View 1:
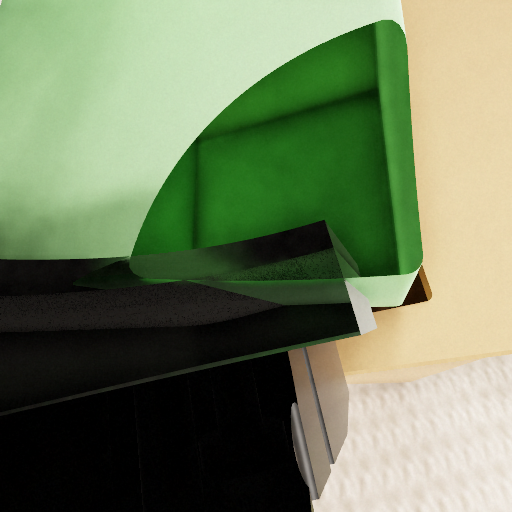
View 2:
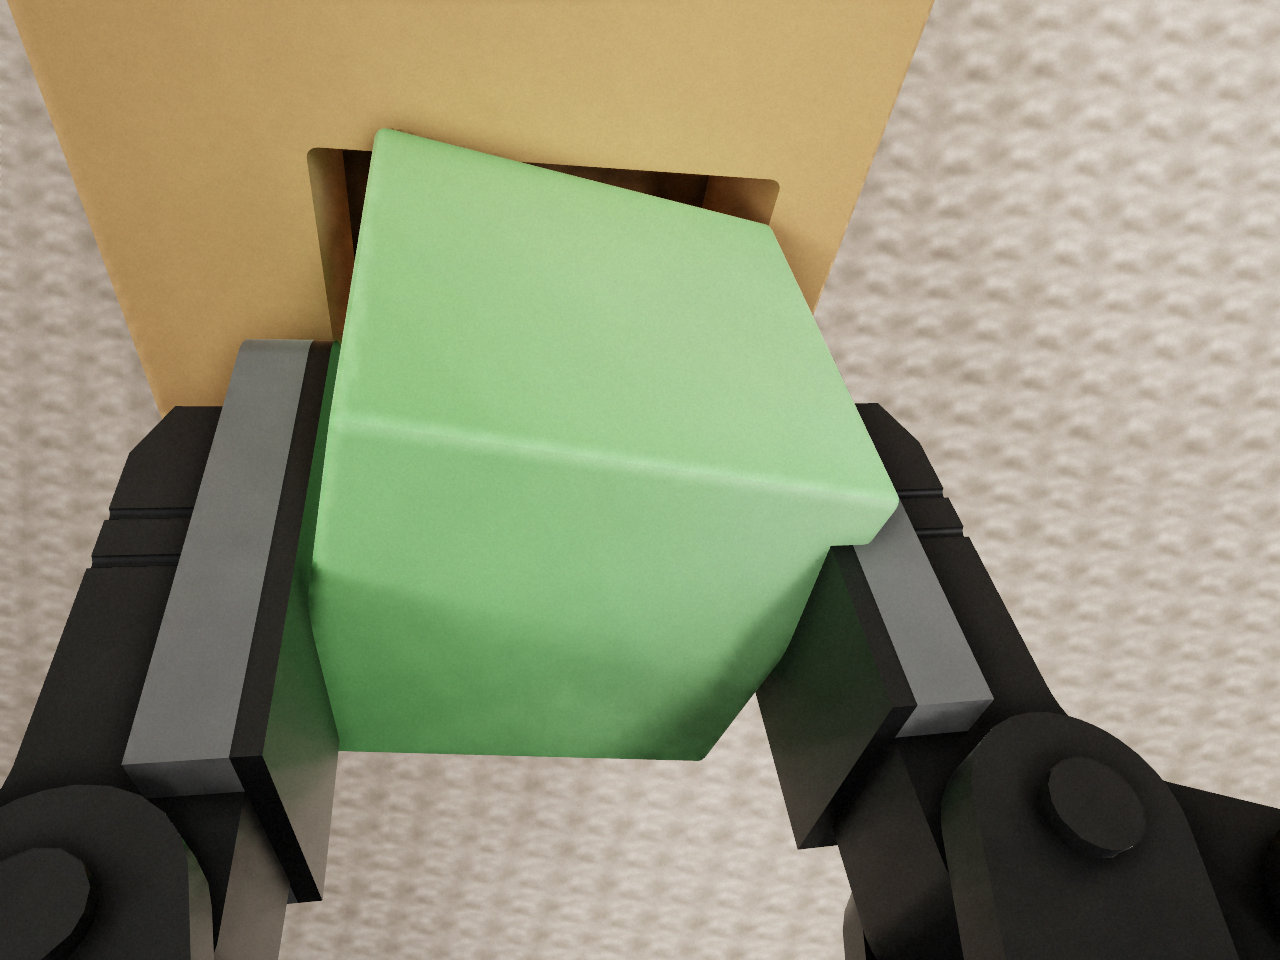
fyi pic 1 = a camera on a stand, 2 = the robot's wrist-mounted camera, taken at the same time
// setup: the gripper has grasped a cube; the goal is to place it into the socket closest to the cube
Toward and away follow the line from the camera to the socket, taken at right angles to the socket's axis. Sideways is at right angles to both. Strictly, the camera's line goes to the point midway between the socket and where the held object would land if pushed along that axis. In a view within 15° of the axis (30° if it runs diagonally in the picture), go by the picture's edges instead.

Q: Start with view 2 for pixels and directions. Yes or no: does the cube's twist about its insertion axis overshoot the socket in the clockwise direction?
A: Yes
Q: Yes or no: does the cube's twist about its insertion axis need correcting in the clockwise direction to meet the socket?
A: No
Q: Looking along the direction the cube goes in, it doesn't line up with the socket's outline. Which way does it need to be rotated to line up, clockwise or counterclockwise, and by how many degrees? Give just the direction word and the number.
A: counterclockwise 11
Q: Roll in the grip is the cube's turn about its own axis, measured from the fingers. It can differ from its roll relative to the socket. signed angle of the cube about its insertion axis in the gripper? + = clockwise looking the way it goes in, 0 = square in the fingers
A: +12°
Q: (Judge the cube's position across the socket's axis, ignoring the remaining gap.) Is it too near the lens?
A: Yes
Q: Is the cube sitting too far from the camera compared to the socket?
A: No
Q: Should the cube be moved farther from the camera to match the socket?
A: Yes
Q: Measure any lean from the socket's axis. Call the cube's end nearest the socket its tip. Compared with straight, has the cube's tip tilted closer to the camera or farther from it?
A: Farther from the camera.
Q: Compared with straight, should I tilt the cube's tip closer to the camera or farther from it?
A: Closer to the camera.
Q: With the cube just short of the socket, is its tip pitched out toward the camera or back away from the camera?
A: Back away from the camera
